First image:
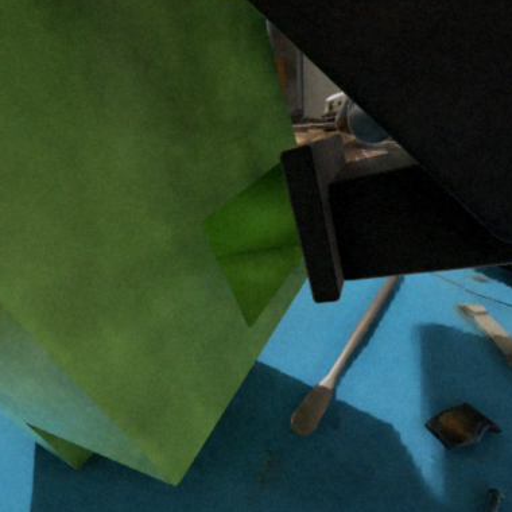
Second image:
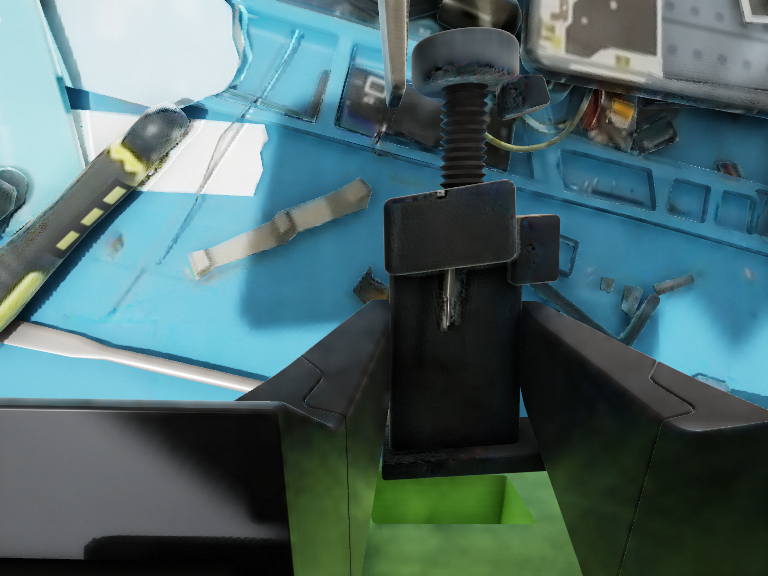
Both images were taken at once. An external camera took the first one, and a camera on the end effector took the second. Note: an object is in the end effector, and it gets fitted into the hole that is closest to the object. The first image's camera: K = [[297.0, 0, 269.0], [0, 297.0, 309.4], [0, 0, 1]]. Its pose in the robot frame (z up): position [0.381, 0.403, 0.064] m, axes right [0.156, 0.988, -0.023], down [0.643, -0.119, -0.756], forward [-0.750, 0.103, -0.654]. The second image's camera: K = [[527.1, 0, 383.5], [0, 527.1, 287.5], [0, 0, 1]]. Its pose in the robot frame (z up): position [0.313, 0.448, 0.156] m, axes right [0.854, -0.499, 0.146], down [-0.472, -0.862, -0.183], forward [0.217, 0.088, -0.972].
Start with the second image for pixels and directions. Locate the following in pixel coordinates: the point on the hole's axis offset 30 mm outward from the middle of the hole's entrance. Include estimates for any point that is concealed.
(462, 364)
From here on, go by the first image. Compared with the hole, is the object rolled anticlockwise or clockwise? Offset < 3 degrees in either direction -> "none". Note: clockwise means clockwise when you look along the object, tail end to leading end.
Clockwise
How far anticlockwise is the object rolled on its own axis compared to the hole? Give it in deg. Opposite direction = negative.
-7
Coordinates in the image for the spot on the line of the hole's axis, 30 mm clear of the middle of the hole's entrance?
(447, 200)
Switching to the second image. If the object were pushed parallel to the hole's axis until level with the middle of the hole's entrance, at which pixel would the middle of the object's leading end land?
(456, 506)
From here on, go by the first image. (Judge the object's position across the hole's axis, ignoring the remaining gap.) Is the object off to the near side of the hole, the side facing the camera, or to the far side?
near
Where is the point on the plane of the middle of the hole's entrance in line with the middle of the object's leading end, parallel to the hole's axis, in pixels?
(261, 218)
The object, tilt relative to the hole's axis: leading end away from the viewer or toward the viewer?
Toward
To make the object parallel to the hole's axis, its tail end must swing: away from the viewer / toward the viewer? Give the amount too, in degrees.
8 degrees toward
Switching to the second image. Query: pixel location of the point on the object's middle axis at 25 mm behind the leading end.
(460, 338)
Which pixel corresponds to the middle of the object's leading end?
(463, 454)
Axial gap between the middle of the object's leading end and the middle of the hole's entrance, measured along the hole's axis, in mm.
12 mm
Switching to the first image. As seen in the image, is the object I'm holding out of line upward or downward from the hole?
upward
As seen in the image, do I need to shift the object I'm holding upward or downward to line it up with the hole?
downward
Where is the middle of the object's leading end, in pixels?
(319, 205)
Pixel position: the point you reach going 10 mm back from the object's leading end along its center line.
(383, 191)
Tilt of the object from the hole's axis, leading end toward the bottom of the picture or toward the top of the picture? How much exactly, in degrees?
1 degree down
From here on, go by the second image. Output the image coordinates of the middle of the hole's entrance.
(446, 496)
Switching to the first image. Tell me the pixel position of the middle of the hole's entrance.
(270, 233)
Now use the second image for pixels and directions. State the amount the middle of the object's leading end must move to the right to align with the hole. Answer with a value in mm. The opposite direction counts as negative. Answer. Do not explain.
-2
